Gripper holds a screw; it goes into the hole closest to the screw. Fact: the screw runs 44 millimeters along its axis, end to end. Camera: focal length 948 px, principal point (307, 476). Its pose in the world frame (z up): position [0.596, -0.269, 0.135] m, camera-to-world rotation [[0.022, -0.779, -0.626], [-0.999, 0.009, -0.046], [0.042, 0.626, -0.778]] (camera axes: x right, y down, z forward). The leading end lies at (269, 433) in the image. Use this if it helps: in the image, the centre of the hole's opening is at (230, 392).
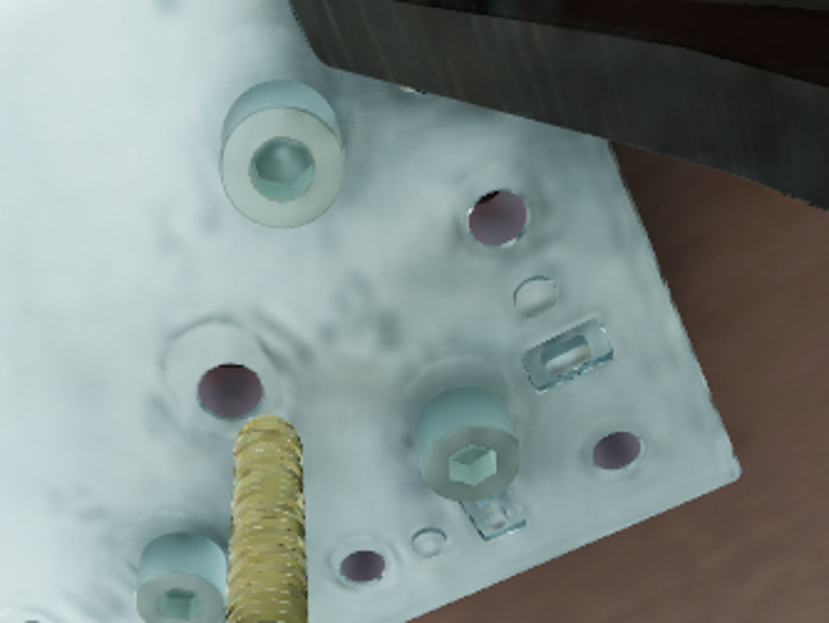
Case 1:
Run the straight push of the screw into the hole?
Not yet. Move the screw 5 mm left and 1 mm away from the camera. Then guide it straight in.
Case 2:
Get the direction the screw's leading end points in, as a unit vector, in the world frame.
[0.00, -0.02, -1.00]
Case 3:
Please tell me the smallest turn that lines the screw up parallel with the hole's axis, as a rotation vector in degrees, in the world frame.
[1, 0, 0]
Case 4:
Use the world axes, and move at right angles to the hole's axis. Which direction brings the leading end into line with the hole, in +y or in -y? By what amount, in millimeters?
5 mm +y
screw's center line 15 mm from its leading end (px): (269, 518)
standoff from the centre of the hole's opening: 9 mm
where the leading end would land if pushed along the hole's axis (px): (269, 389)
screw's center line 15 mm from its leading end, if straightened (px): (271, 517)
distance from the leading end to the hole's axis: 5 mm
